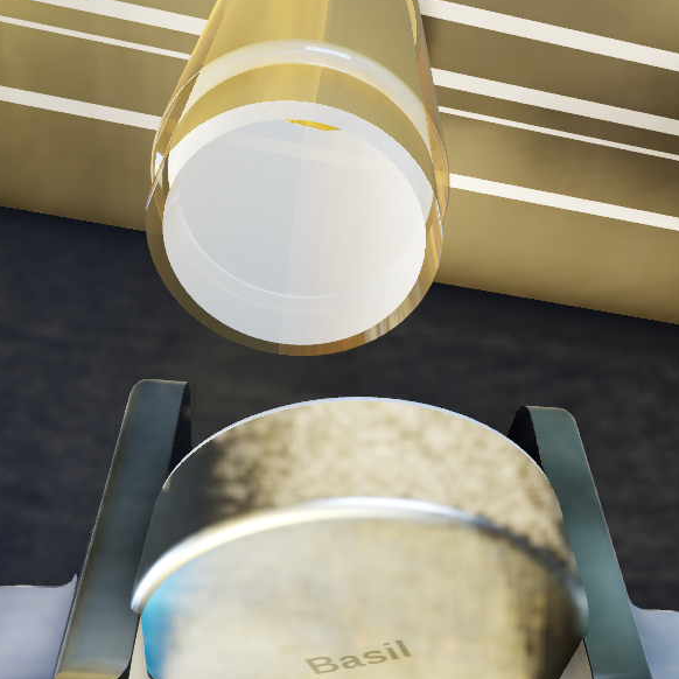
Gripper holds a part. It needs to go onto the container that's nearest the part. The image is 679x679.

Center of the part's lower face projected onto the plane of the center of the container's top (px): (357, 287)
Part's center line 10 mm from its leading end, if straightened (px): (355, 628)

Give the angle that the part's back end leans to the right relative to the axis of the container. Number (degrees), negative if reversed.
1
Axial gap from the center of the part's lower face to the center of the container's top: 47.5 mm
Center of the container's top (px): (300, 202)

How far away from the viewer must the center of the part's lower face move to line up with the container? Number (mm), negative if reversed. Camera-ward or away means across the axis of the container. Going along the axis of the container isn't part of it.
-14.5

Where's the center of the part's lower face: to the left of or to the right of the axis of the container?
Right

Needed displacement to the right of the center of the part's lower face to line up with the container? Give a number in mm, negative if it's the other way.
-9.3
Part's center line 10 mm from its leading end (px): (357, 626)

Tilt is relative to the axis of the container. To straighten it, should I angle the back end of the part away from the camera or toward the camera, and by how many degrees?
Away from the camera, 3 degrees

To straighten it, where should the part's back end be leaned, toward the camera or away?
It should be leaned away from the camera.
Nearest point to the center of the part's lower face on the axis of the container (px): (270, 453)
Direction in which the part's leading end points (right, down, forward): [0.00, -0.64, 0.76]
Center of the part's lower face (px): (356, 543)
